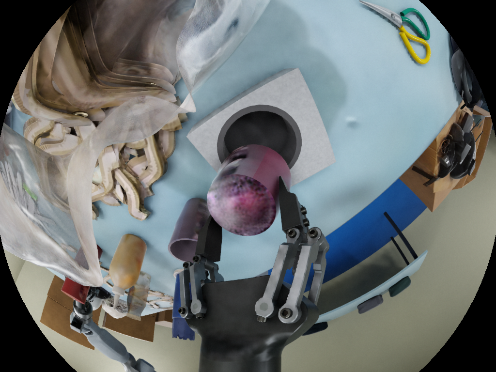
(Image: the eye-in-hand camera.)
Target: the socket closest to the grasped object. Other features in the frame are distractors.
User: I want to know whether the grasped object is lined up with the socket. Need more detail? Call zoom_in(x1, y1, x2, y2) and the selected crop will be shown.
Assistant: zoom_in(140, 40, 330, 230)
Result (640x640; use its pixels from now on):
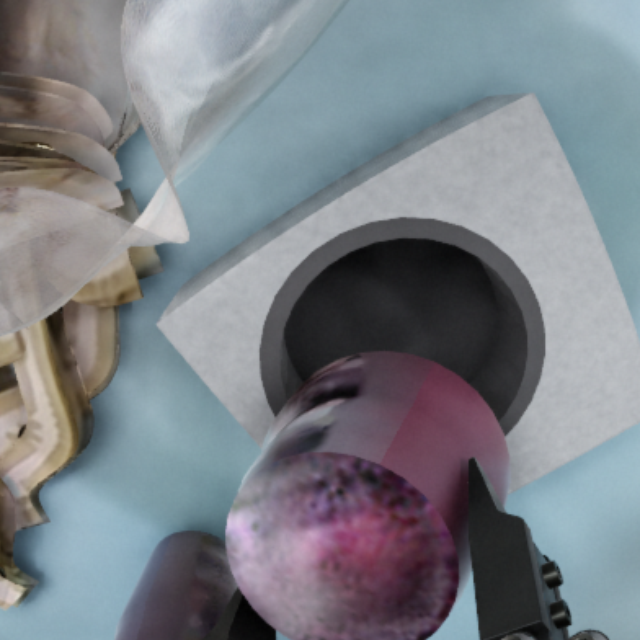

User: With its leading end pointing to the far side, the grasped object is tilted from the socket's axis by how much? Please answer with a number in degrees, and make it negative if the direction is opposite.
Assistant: 15

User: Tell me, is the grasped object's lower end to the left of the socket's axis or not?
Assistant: yes

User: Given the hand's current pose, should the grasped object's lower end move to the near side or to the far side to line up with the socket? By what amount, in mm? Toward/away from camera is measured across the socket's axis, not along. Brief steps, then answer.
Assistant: Leading end at [387, 471], socket at [407, 362]
Gap along the axis ≈ 15.9 mm
Pushed straight in, it lands at [382, 446]
Its miss has a component of 74.2 px to the far side
Scale that way ≈ 2.52 px/mm
Offset = 74.2 / 2.52 = 29.4 mm
Answer: 29.4 mm to the near side
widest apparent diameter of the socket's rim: 250 px
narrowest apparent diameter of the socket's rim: 225 px
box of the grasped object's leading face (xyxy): [274, 351, 509, 574]
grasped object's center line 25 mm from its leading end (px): [370, 503]
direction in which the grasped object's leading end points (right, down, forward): [0.25, -0.42, 0.87]
